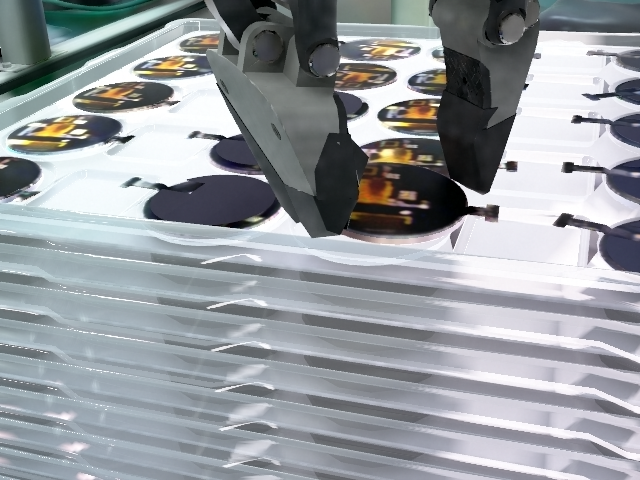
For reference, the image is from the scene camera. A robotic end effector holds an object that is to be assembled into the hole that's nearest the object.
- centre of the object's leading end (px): (388, 205)
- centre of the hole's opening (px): (371, 220)
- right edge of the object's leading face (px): (467, 208)
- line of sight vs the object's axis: 61 deg
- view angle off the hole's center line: 65 deg
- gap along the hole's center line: 6.7 mm
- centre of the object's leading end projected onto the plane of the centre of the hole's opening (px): (388, 225)
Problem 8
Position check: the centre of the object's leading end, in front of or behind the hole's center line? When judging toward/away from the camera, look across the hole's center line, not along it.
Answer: in front
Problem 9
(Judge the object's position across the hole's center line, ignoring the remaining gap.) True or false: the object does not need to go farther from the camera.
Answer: False
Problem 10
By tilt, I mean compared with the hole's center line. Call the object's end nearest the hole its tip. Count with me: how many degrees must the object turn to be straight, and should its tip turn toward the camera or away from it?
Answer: 5 degrees, toward the camera.
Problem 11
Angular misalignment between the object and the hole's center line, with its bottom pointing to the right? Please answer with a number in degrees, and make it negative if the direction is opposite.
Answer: -3
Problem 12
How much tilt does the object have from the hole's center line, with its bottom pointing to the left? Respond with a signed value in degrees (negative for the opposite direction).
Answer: 3
